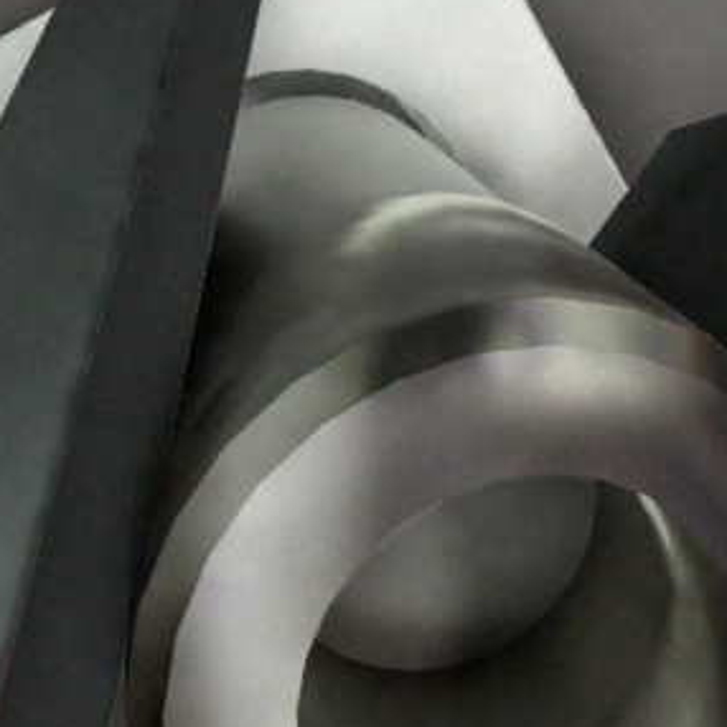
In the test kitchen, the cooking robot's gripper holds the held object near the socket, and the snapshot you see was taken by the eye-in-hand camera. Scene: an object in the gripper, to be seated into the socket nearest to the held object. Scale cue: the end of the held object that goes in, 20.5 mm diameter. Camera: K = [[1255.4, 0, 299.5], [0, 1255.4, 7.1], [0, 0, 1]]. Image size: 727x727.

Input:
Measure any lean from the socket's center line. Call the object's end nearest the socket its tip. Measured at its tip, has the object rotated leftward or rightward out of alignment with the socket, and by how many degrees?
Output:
Leftward, 3°
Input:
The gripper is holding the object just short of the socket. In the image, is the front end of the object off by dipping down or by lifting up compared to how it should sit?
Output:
up
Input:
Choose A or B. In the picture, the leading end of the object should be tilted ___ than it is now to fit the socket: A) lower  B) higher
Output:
A
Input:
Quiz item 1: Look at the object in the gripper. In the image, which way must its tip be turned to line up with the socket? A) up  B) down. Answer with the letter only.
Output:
B
